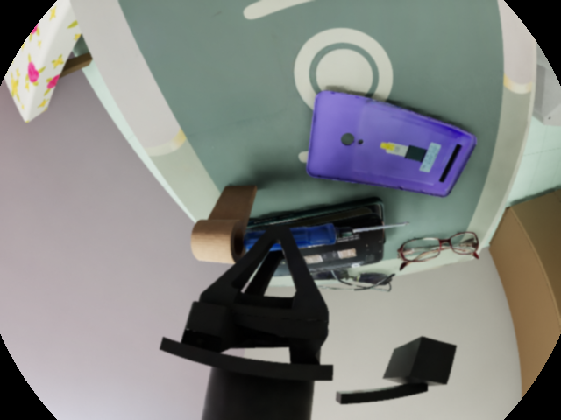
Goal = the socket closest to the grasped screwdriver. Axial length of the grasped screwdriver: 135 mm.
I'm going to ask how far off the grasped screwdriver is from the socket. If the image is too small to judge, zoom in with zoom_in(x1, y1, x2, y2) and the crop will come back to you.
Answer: zoom_in(170, 190, 290, 310)
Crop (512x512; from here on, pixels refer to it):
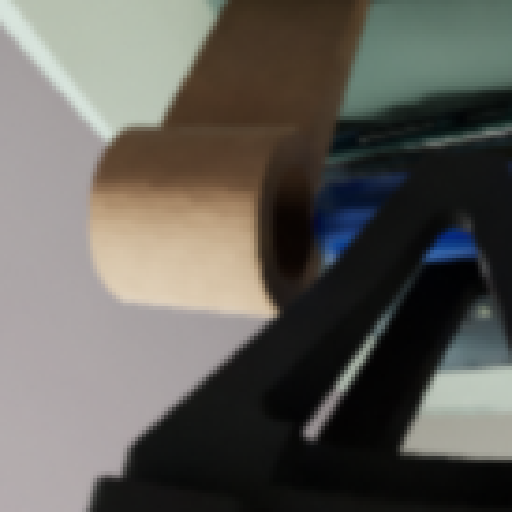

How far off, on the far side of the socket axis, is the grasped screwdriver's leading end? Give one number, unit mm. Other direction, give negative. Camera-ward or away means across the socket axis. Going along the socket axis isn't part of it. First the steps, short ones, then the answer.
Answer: Leading end at (317, 224), socket at (294, 223)
Gap along the axis ≈ 2.7 mm
Pushed straight in, it lands at (304, 223)
Its miss has a component of 9.4 px to the far side
Scale that way ≈ 1.99 px/mm
Offset = 9.4 / 1.99 = 4.7 mm
Answer: 4.7

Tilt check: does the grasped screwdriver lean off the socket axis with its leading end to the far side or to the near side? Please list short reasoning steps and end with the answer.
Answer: If it were straight, the grasped screwdriver would be seen about 70° from end-on
It's seen about 75° from end-on
Its tail end leans 75 - 70 = 5° to the far side, so its leading end points to the near side
Answer: Near side

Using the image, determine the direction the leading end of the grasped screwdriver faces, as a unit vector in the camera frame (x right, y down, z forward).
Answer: [-0.99, 0.11, 0.07]

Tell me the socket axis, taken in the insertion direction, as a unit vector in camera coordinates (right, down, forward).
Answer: [-0.98, 0.00, 0.18]

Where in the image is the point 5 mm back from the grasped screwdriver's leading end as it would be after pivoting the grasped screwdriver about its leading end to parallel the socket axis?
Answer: (343, 225)
